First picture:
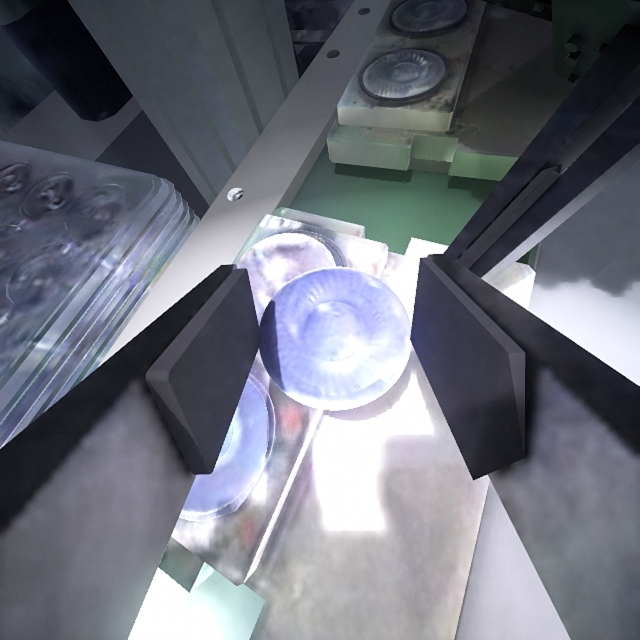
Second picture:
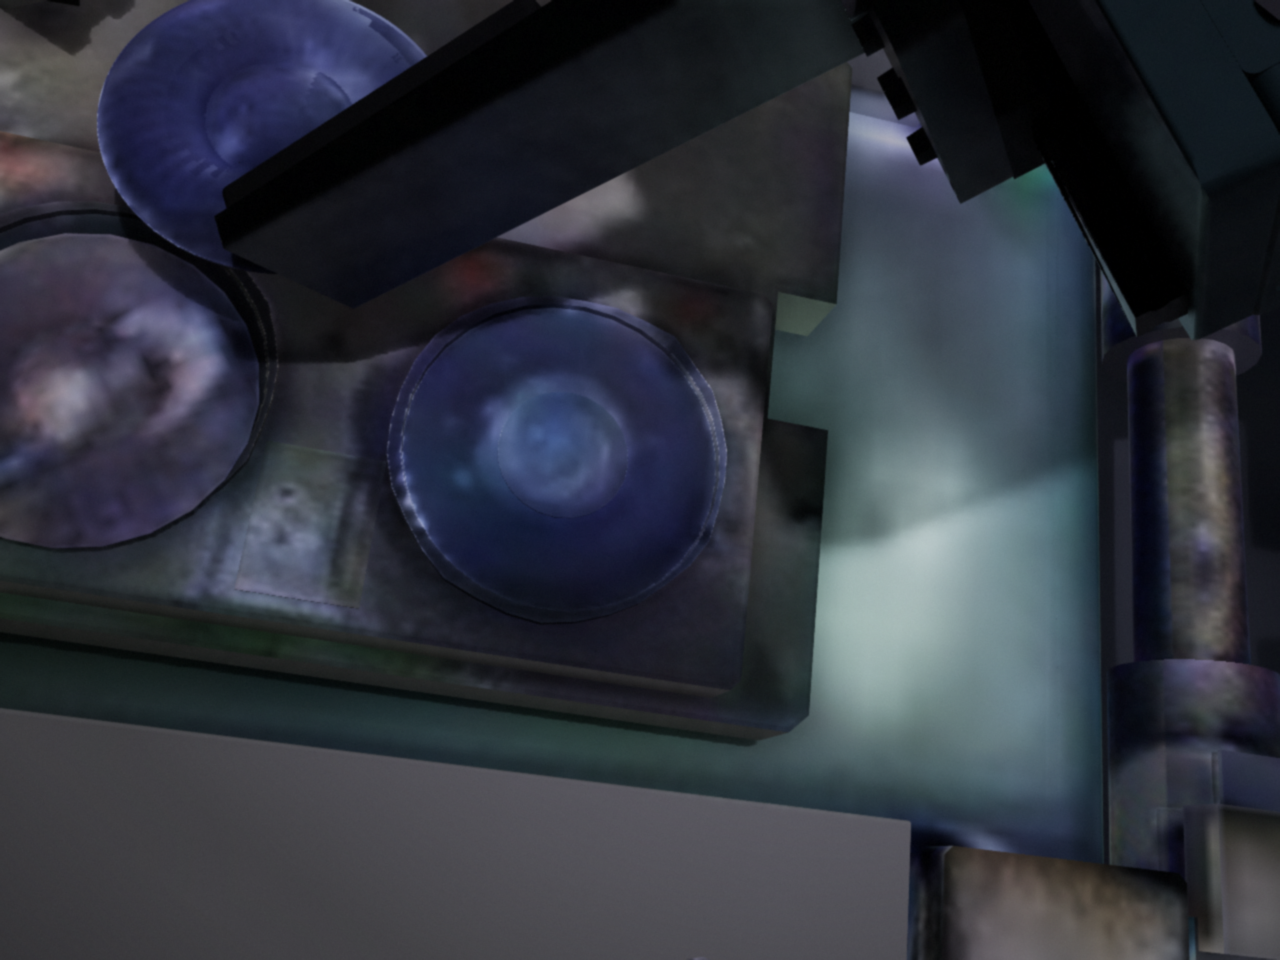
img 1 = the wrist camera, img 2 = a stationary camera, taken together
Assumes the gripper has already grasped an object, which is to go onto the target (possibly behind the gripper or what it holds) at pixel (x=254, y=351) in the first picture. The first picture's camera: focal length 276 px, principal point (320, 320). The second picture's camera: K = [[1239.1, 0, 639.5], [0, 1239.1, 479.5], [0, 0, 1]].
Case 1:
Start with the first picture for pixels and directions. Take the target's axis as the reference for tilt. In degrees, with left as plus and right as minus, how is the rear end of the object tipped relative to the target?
-5.3°

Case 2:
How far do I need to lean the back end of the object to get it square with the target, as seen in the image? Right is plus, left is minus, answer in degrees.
-5.3°

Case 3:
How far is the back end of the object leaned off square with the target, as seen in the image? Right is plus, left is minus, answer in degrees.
5.3°

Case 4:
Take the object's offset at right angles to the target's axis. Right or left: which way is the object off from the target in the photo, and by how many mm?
Right, 33 mm
